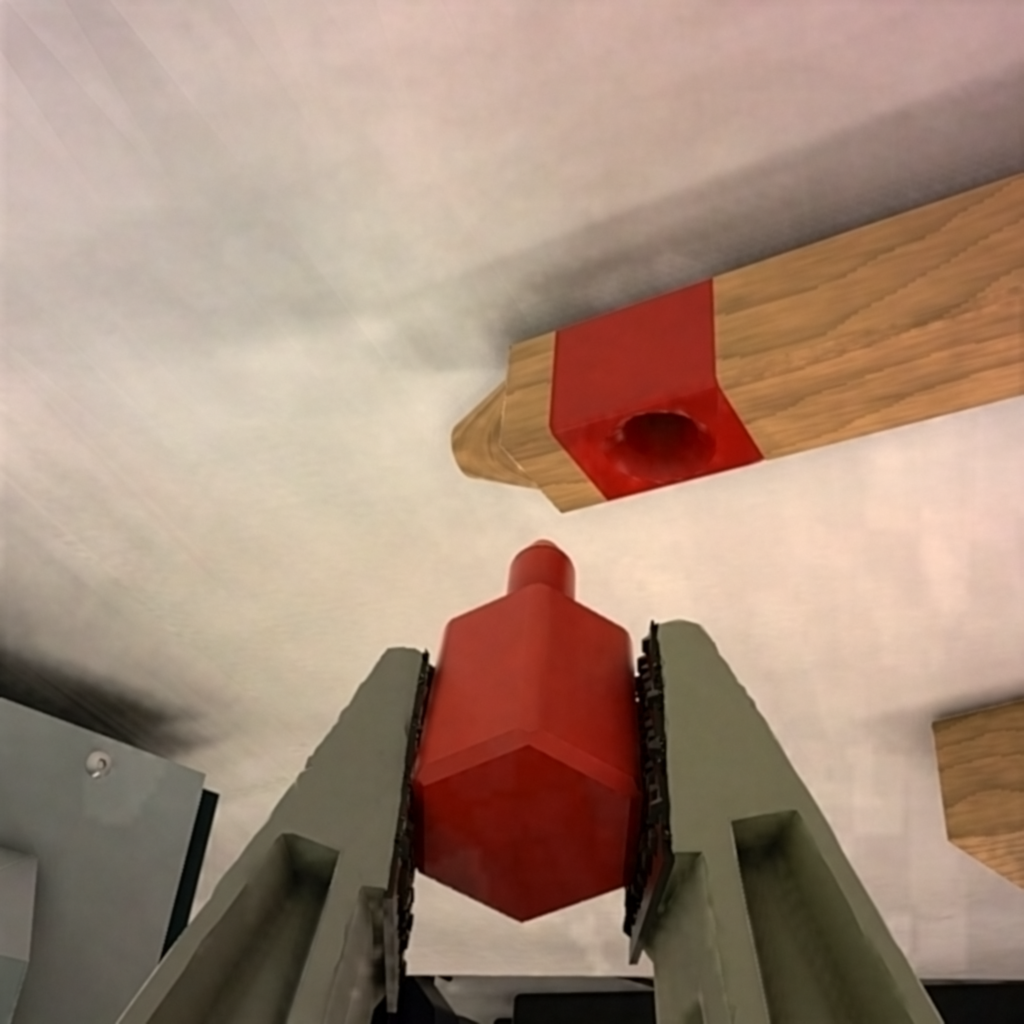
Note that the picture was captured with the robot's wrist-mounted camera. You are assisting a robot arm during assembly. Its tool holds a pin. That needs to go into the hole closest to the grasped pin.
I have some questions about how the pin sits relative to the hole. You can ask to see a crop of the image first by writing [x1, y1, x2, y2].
[390, 360, 950, 920]
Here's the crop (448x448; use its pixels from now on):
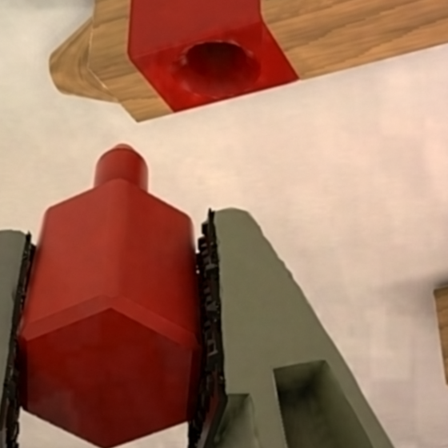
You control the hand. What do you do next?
Swing the pin's tail end 29° away from the camera, pivoting on its leading end. Move the pin 12.4 mm right and 1.2 mm towards the camera. Then guide it straight in.
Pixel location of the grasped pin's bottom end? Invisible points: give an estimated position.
(122, 153)
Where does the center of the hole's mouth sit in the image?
(215, 70)
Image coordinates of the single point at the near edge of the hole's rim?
(218, 44)
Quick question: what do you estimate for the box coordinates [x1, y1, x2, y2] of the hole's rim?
[175, 44, 256, 94]
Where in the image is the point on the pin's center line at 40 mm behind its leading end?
(109, 352)
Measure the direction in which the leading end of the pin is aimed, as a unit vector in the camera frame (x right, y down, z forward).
[0.06, -0.45, 0.89]
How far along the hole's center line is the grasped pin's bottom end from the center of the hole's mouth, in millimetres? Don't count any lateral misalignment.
13.7 mm
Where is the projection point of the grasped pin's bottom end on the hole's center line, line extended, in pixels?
(215, 151)
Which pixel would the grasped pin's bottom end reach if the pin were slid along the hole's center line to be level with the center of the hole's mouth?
(128, 72)
